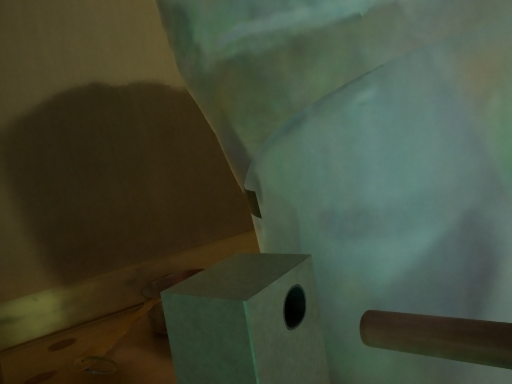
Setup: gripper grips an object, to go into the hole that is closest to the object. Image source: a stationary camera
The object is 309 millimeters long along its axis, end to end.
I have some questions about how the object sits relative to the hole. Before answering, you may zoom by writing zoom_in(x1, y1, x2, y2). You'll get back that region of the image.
zoom_in(232, 104, 512, 384)
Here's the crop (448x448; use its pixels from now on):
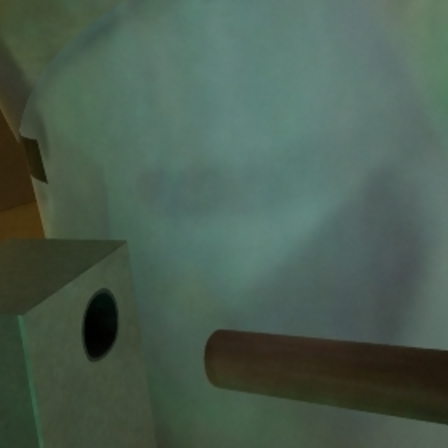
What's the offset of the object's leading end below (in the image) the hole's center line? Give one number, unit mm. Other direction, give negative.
3.8
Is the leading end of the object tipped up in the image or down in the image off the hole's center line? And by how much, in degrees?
0.7° down
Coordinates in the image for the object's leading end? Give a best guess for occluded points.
(208, 358)
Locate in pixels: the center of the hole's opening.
(101, 325)
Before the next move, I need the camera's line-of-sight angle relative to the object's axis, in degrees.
71.0
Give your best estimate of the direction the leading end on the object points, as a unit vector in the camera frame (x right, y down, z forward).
[-0.83, 0.08, 0.55]
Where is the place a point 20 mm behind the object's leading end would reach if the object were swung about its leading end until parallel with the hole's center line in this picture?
(320, 371)
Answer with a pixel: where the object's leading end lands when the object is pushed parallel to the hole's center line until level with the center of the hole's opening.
(99, 344)
